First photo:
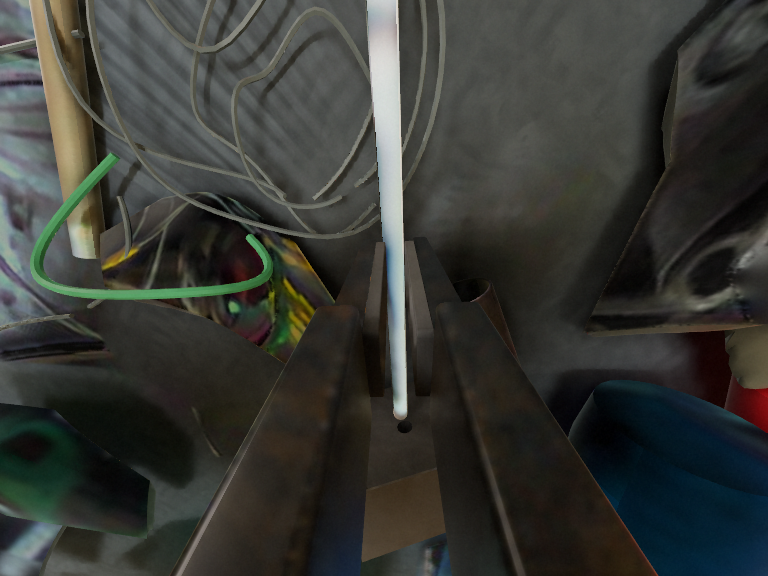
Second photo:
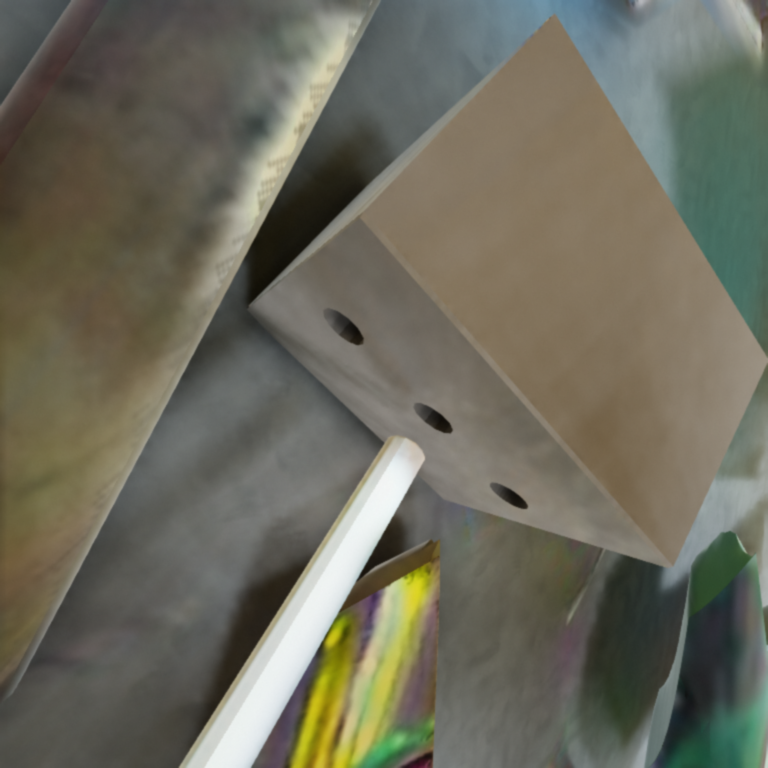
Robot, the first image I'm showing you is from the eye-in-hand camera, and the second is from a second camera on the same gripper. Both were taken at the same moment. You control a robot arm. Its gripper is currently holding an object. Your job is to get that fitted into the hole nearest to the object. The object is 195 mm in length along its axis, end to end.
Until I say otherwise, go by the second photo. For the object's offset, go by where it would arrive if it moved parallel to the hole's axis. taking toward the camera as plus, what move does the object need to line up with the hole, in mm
+3.2 mm

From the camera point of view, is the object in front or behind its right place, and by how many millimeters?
Behind, 3.2 mm

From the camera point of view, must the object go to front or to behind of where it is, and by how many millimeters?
To front, 3.2 mm

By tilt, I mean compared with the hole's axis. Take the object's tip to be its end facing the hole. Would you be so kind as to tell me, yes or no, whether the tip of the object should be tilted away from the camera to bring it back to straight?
No

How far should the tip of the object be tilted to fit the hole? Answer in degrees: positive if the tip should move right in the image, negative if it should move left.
+5°

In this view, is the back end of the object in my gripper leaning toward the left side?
No

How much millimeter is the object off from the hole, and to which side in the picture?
0.6 mm to the left

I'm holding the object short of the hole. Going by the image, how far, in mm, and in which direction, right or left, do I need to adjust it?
0.6 mm, right

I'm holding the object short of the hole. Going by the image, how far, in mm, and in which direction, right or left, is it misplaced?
0.6 mm, left
